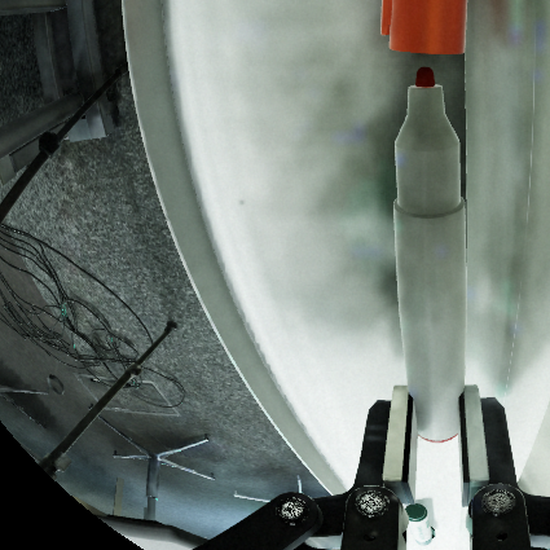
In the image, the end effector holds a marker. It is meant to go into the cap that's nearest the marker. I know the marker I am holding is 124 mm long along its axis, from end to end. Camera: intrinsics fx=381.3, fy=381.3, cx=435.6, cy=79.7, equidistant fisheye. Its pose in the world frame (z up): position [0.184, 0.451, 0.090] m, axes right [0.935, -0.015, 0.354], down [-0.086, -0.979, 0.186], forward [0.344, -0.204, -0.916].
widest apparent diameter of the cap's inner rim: 66 px
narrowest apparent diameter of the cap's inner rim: 6 px
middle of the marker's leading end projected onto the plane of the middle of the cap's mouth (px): [425, 50]
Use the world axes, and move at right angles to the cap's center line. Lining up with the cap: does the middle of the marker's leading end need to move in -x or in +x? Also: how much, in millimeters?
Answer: +x, 0.9 mm
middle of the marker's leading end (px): [424, 66]
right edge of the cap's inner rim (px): [460, 51]
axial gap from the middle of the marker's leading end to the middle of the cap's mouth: 3.3 mm
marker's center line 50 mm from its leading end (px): [431, 274]
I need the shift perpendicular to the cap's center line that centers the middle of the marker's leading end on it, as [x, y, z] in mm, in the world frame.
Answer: [0.9, -0.1, -1.8]
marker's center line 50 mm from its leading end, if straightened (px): [415, 267]
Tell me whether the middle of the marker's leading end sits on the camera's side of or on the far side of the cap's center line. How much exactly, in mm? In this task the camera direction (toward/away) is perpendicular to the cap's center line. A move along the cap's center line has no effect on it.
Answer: Can't tell exactly from this view: somewhere between 5.0 mm to the camera's side and 9.0 mm to the far side. I'd look again from closer, or from another side.
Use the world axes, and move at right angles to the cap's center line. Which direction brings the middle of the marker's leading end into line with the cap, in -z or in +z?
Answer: -z
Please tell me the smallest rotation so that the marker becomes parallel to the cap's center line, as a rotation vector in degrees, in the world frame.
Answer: [5, 0, -3]
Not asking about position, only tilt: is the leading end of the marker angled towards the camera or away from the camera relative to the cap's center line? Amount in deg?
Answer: away, 4°
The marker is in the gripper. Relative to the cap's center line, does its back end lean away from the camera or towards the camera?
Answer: towards
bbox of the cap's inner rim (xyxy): [393, 46, 460, 53]
